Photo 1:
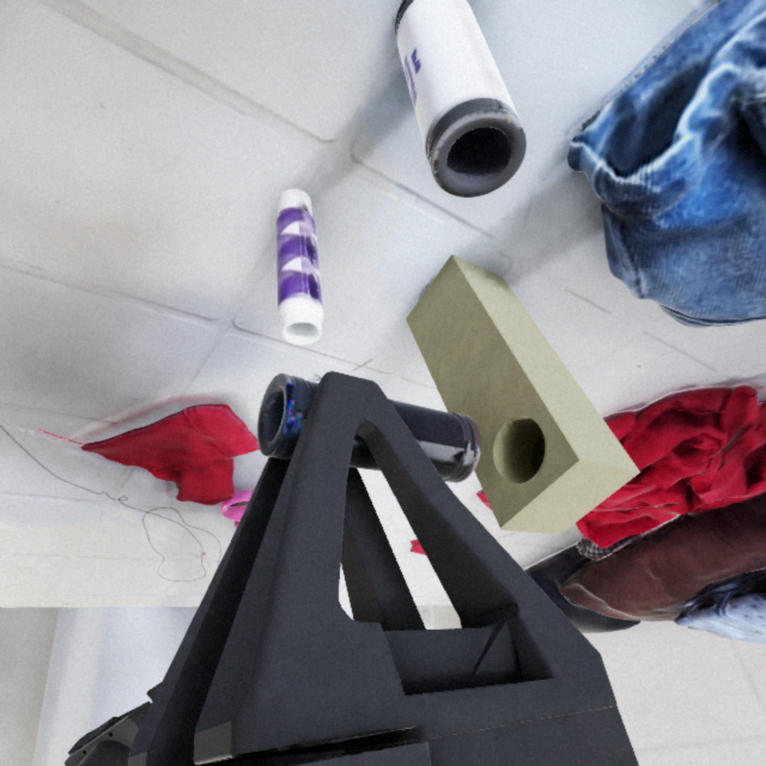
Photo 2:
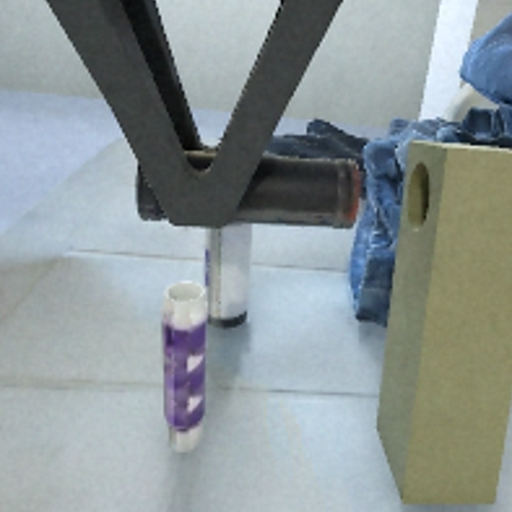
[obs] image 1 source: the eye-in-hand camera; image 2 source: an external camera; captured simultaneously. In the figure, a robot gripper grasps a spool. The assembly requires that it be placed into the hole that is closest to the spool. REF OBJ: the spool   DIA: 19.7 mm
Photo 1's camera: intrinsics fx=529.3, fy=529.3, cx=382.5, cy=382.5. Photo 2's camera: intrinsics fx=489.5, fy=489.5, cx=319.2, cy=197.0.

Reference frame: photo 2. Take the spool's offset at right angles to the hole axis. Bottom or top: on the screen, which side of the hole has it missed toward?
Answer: bottom
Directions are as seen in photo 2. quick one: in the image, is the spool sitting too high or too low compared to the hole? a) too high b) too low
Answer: b
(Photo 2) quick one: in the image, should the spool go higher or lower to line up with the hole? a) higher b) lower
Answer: a
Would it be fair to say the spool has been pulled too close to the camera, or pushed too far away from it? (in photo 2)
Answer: pulled
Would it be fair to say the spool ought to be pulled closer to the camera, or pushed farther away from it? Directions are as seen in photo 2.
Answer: pushed
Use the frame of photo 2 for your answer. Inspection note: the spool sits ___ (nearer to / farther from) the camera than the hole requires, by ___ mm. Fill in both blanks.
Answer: Nearer to, 4 mm
